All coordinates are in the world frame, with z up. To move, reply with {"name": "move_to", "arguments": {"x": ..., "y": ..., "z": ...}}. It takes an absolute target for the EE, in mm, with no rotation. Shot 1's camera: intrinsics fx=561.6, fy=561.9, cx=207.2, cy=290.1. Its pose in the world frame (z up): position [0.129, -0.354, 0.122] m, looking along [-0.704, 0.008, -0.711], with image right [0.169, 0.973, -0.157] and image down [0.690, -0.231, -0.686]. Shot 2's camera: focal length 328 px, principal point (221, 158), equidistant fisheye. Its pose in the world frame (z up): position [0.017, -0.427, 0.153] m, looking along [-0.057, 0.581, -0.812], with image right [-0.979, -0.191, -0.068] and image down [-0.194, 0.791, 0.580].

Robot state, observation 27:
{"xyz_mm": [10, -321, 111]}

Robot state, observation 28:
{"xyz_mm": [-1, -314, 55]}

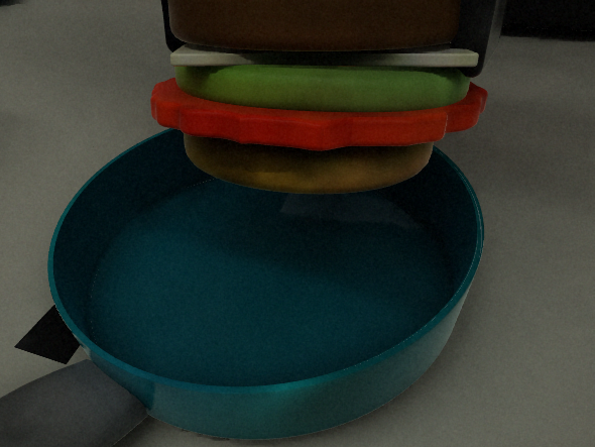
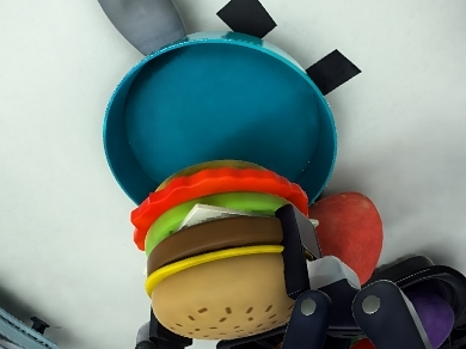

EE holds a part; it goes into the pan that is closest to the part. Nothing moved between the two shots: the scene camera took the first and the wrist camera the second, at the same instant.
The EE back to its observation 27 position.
{"name": "move_to", "arguments": {"x": 10, "y": -321, "z": 111}}
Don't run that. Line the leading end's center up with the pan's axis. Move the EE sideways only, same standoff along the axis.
{"name": "move_to", "arguments": {"x": 3, "y": -329, "z": 55}}
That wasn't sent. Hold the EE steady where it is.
{"name": "move_to", "arguments": {"x": -1, "y": -314, "z": 55}}
